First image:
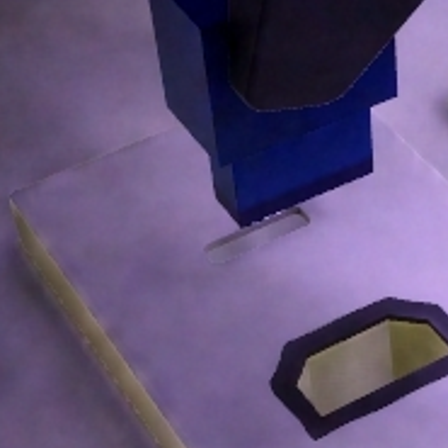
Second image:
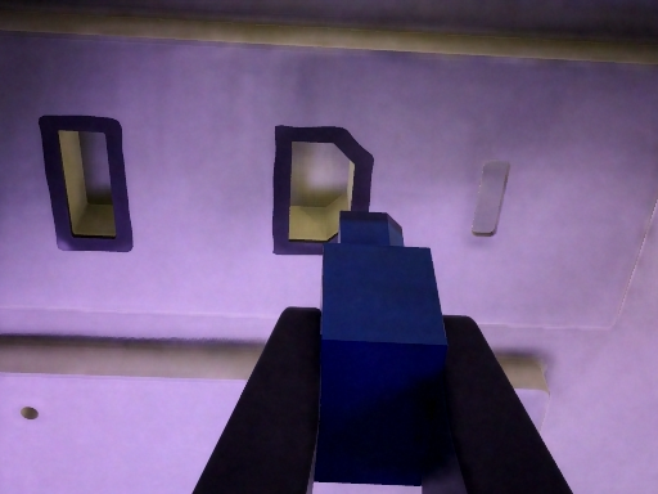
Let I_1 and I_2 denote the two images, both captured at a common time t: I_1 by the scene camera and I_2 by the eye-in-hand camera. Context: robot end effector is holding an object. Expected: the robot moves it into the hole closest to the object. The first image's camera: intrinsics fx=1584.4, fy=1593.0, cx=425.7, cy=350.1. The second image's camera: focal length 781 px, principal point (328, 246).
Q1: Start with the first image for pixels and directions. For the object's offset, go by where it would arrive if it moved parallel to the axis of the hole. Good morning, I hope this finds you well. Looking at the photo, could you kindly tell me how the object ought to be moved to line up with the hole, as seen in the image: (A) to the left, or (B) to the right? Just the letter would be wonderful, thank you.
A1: B
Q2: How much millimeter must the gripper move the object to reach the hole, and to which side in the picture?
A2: 6.3 mm to the right
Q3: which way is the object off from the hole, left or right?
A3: left
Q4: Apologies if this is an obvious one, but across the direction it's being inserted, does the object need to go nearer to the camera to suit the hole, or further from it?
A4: nearer
